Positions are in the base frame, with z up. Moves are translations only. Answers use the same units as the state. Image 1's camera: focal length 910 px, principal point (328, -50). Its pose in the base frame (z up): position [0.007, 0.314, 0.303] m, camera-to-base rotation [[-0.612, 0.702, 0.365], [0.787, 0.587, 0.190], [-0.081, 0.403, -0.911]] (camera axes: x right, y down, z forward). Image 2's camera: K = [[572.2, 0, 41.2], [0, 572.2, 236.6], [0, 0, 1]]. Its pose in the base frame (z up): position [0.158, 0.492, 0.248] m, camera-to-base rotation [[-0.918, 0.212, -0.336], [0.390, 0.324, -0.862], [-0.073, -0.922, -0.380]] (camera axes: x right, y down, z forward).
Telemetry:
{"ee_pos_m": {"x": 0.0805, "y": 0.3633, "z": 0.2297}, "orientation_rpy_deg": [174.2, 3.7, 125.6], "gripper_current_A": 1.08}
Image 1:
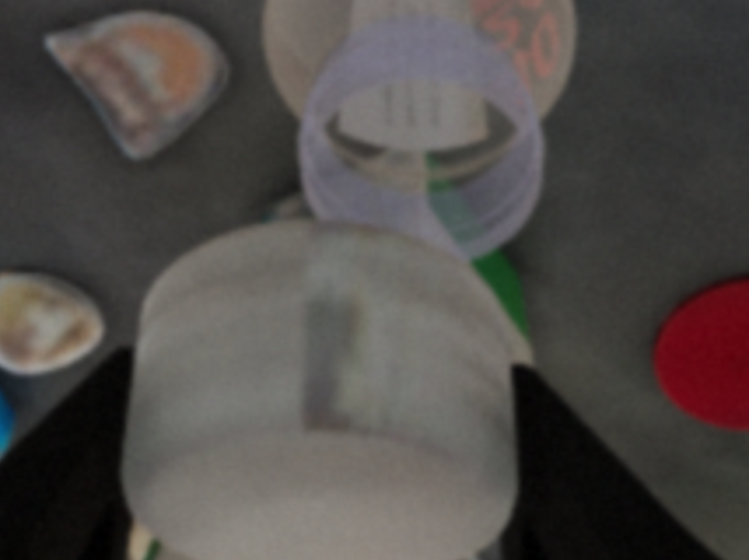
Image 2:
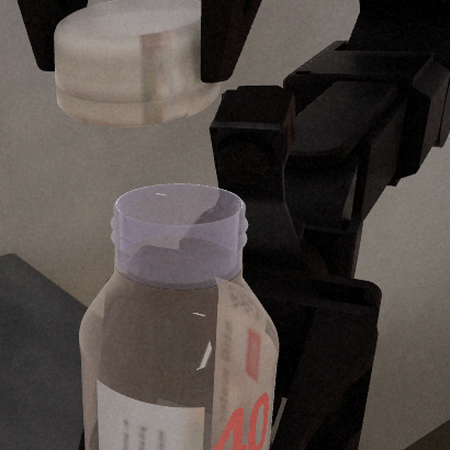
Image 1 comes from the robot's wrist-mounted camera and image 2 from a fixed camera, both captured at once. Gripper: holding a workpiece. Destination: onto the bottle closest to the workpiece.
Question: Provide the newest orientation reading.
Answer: [174.2, 3.7, 125.6]

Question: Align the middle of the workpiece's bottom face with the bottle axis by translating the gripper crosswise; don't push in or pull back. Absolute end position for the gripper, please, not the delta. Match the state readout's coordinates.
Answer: {"x": 0.0735, "y": 0.3724, "z": 0.2297}

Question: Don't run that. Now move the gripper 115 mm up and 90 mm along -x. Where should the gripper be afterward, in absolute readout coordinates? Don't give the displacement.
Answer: {"x": -0.0095, "y": 0.3633, "z": 0.3447}
